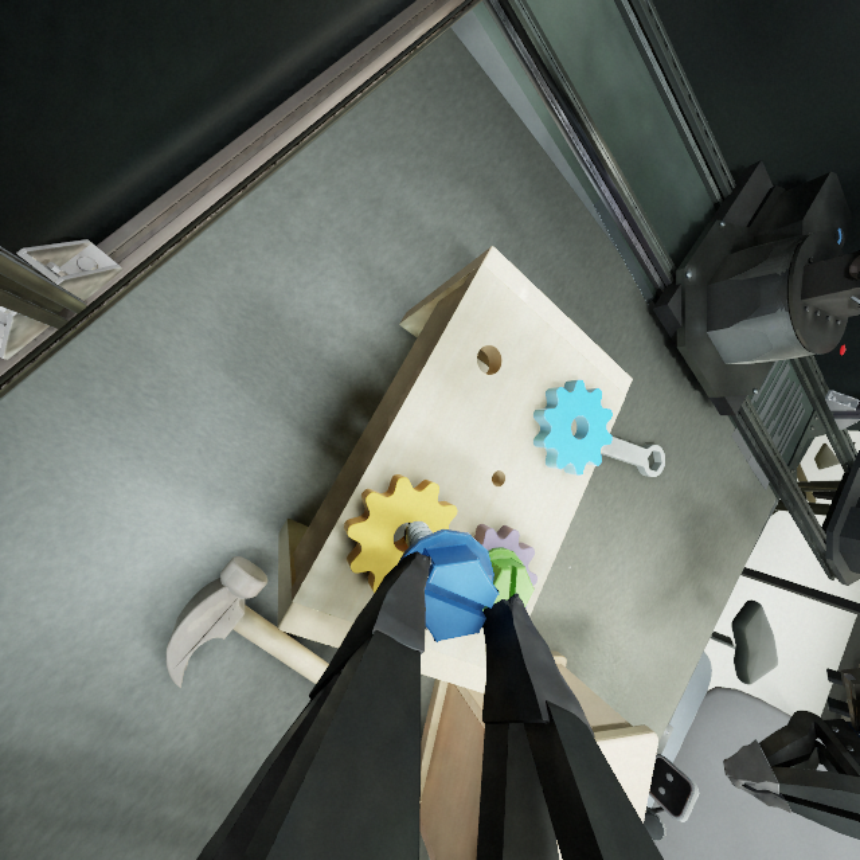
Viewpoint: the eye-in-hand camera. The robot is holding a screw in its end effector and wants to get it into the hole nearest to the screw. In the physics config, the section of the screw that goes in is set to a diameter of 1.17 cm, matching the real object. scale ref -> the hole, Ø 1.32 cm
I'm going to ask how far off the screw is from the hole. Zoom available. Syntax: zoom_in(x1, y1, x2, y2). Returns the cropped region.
zoom_in(360, 470, 500, 610)
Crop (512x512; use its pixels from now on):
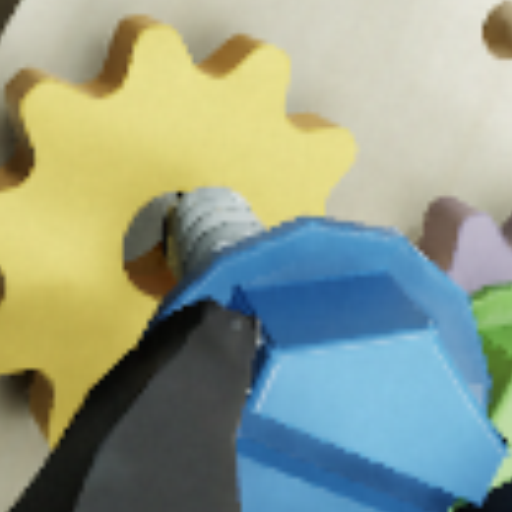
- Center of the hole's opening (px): (173, 245)
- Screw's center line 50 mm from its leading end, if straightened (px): (414, 398)
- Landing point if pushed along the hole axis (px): (198, 225)
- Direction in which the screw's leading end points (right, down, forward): [-0.26, -0.08, 0.96]
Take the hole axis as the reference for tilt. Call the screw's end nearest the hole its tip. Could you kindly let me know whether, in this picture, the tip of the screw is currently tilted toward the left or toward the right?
The tip is tilted toward the right.
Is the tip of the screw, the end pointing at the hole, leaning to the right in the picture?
Yes
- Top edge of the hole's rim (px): (173, 191)
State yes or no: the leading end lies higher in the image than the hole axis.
Yes
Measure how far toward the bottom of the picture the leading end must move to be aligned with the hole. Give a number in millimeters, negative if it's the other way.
+2
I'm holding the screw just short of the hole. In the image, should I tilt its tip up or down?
Down
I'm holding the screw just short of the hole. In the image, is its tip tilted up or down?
Up
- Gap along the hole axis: 2 mm
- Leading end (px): (203, 229)
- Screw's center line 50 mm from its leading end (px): (329, 437)
